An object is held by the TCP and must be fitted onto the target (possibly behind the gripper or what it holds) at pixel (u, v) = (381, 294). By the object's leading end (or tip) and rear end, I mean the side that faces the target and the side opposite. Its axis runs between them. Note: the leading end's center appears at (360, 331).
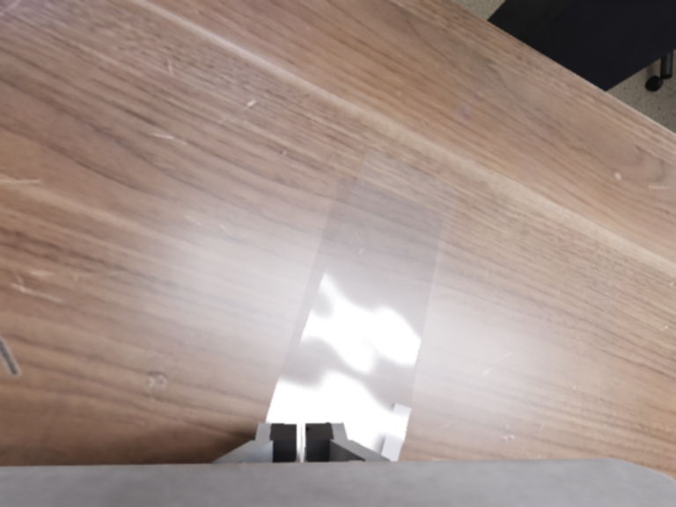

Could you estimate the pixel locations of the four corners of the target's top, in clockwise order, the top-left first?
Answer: (368, 143), (464, 193), (395, 470), (268, 429)
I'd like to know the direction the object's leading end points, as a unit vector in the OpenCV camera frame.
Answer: [-0.30, 0.35, 0.89]
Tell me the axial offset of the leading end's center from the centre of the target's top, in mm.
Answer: 13.3
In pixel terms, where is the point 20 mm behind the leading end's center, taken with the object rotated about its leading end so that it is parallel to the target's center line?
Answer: (379, 328)
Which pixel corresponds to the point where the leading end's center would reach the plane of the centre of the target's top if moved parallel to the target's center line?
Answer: (349, 333)
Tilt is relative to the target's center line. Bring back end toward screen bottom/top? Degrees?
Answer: Toward screen bottom, 8.0°
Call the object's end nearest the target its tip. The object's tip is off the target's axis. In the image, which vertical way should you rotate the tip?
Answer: Up
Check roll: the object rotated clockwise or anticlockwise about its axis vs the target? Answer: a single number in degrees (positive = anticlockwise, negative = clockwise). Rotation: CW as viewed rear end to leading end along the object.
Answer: 1.7
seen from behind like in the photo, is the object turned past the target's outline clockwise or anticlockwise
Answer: anticlockwise
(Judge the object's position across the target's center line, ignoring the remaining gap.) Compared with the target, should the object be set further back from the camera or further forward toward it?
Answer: Further back
